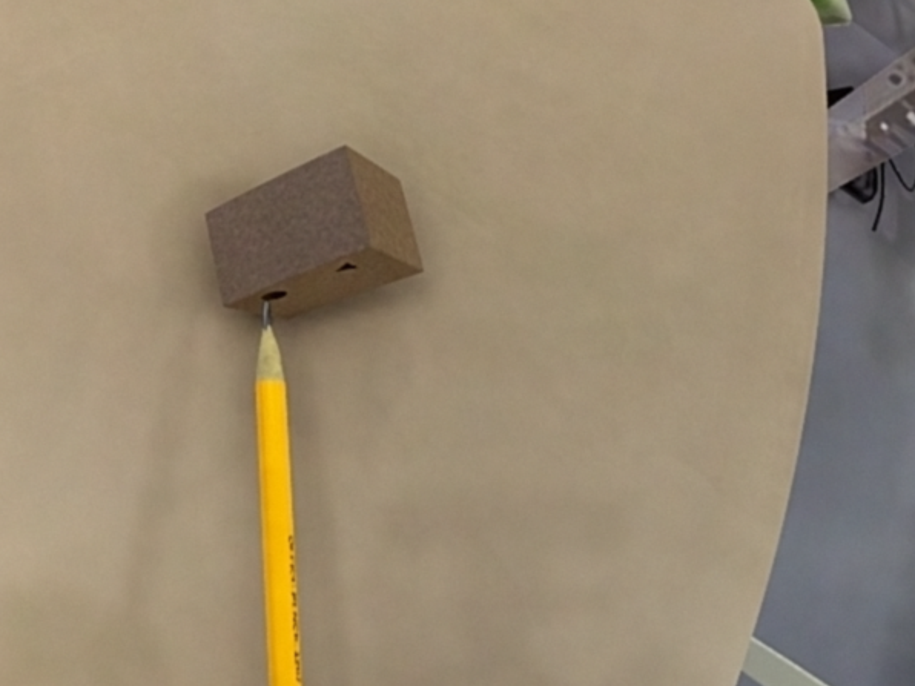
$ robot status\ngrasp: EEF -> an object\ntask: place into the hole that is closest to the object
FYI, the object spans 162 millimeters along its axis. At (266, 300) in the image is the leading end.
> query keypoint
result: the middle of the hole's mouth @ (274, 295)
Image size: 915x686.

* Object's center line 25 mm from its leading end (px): (270, 381)
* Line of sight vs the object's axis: 58 degrees
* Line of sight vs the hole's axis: 72 degrees
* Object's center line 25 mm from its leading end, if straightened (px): (283, 387)
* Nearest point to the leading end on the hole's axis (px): (274, 298)
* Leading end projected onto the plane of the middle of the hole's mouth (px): (265, 297)
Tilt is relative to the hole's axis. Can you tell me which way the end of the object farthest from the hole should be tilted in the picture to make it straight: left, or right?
Right
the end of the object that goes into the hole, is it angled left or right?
right
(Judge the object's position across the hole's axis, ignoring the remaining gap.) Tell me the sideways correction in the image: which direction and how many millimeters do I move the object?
Right, 2.4 mm
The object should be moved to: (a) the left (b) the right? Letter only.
b
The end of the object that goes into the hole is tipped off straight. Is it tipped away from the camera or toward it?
away
